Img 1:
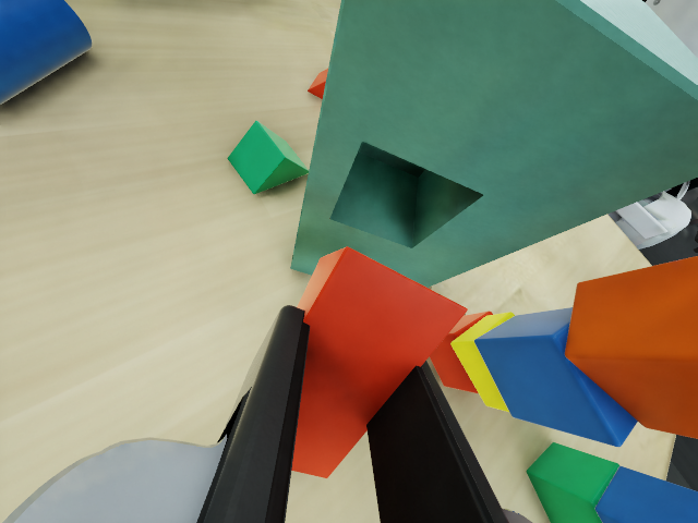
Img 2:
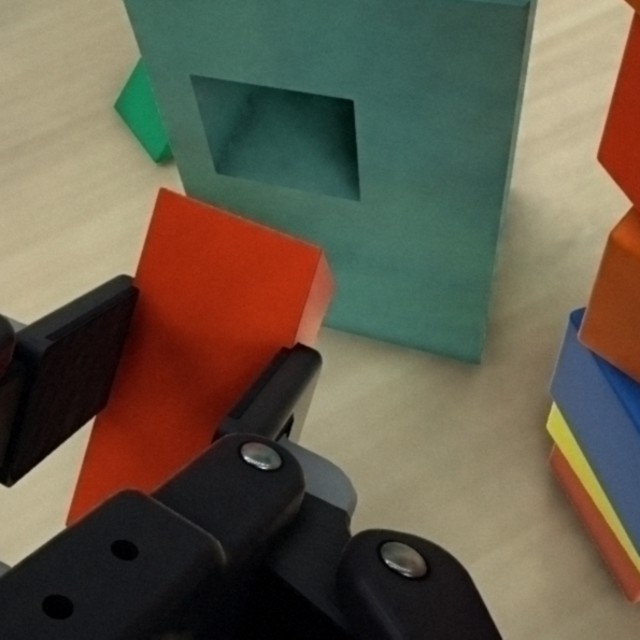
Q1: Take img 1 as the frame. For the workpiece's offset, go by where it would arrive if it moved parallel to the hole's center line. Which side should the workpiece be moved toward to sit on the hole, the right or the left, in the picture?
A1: right
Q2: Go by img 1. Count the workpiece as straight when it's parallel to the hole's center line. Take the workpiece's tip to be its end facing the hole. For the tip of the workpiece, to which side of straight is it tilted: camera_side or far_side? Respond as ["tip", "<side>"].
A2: ["tip", "camera_side"]
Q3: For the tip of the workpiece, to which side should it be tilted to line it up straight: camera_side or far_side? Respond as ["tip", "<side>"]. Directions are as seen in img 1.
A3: ["tip", "far_side"]
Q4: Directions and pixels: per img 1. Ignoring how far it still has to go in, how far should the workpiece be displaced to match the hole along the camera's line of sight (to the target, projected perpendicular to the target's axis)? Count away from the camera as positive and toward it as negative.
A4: -3.8 mm
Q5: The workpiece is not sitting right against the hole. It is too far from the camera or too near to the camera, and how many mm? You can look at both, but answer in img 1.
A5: Too far from the camera, by 3.8 mm.
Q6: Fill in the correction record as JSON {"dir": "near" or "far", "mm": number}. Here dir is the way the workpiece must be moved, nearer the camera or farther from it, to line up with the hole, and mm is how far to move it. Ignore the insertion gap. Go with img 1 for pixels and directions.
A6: {"dir": "near", "mm": 3.8}
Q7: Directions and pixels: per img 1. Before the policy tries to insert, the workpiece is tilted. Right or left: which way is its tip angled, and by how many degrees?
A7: Right, 14 degrees
